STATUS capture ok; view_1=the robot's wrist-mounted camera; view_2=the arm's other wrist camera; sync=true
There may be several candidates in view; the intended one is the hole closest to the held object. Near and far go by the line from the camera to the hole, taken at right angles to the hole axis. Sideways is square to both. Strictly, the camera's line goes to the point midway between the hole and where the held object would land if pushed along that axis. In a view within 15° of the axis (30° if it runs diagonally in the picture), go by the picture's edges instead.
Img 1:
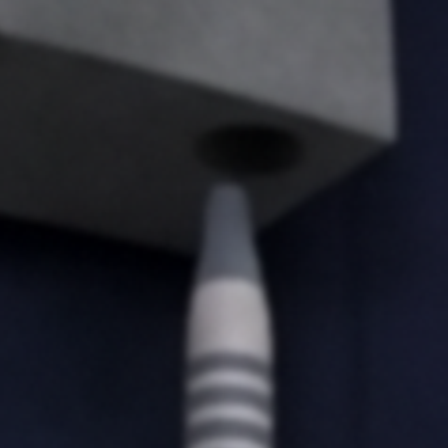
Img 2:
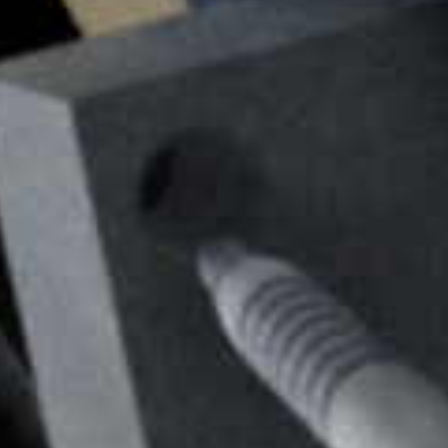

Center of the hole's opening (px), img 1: [250, 150]
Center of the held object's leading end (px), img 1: [227, 189]
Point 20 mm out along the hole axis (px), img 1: [251, 303]
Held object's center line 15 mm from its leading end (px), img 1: [228, 299]
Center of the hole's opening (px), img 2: [204, 194]
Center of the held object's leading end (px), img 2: [216, 258]
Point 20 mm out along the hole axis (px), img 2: [281, 222]
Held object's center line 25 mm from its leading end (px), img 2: [289, 328]
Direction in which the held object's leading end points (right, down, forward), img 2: [-0.27, -0.12, 0.95]
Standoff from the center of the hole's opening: 7.6 mm
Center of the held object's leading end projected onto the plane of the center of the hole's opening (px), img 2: [188, 246]
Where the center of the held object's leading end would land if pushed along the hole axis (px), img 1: [227, 132]
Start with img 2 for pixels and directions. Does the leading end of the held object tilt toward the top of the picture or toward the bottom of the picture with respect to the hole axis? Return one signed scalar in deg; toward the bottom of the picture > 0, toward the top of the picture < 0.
-7
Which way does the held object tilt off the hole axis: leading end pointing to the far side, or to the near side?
Far side
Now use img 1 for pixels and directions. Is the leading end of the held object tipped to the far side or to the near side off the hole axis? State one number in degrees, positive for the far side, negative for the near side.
8
